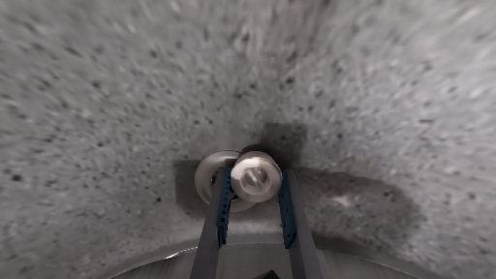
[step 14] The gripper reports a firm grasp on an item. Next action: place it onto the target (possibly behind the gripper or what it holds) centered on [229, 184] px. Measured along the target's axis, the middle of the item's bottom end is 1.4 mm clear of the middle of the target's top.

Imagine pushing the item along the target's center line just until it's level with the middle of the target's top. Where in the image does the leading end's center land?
(255,169)
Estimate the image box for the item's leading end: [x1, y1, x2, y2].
[234, 150, 276, 187]
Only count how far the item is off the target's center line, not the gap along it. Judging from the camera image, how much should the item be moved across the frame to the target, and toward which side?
19.1 mm toward the left
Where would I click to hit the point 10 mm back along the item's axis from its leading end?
(255,176)
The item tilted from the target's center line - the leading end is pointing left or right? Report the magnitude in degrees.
0°
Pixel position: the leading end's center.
(255,169)
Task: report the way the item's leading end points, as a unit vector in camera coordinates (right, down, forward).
[0.03, -0.30, 0.95]
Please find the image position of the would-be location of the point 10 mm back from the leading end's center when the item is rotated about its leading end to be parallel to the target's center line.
(255,176)
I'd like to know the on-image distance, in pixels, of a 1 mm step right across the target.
1.2
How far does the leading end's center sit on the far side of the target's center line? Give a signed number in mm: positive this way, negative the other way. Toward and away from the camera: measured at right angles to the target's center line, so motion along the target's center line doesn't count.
-17.3
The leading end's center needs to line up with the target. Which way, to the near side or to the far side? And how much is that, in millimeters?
17.3 mm to the far side
